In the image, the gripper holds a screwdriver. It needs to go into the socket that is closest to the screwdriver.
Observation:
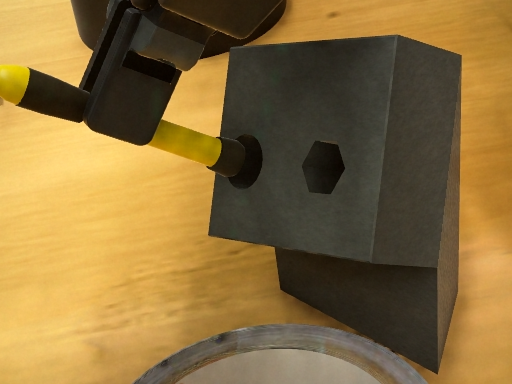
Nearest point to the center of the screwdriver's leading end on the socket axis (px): [237, 160]
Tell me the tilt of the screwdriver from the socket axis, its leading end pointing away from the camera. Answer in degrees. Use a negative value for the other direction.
-11
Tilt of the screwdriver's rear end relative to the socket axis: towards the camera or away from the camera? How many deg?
11° away
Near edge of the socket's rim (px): [262, 164]
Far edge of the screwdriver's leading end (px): [227, 159]
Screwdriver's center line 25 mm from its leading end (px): [171, 137]
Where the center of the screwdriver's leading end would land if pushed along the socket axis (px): [242, 161]
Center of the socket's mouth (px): [243, 161]
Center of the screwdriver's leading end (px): [236, 160]
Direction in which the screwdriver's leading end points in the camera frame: [0.82, 0.27, 0.50]
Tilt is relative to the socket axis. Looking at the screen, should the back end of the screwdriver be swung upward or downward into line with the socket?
downward
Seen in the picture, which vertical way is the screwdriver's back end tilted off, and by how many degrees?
Up, 9°
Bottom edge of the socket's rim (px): [239, 189]
